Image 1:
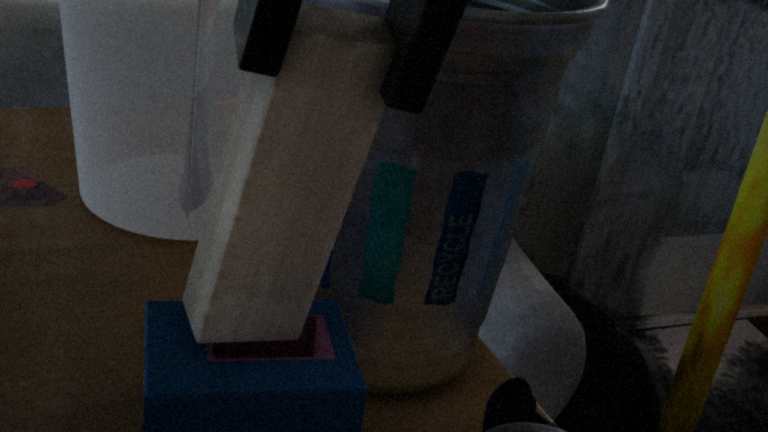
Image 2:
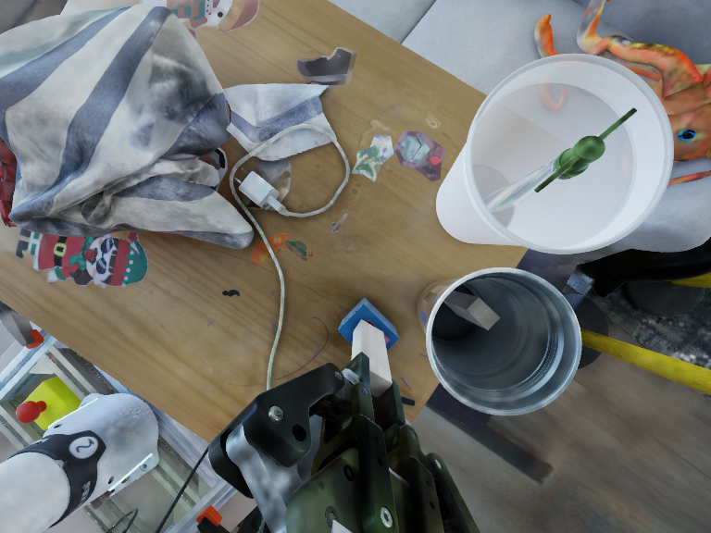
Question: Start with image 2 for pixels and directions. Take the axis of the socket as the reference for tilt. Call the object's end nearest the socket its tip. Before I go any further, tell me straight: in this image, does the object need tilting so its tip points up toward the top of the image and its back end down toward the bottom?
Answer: No
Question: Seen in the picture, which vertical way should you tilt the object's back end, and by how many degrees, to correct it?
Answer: Up, 12°
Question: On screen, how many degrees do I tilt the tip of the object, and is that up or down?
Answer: 12°, down
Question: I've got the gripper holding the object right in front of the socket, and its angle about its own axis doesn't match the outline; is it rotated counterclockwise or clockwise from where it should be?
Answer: It's rotated 12° counterclockwise from where it should be.
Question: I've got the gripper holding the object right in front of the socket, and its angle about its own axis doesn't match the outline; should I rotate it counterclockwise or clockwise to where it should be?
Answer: Rotate it 12° clockwise.
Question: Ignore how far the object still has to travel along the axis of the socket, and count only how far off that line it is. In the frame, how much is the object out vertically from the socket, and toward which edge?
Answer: 5.2 mm, toward the top edge
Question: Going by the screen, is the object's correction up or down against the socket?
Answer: The correction is down on the screen.
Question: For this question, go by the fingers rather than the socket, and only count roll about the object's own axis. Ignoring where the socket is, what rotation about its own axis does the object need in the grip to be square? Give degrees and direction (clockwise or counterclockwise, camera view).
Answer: 13° clockwise
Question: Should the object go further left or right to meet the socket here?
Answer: right
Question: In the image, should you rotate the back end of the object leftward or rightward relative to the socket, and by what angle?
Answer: Leftward, 2°
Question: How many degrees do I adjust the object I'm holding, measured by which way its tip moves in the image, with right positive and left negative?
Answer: 2°
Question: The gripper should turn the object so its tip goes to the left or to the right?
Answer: So the tip goes to the right.
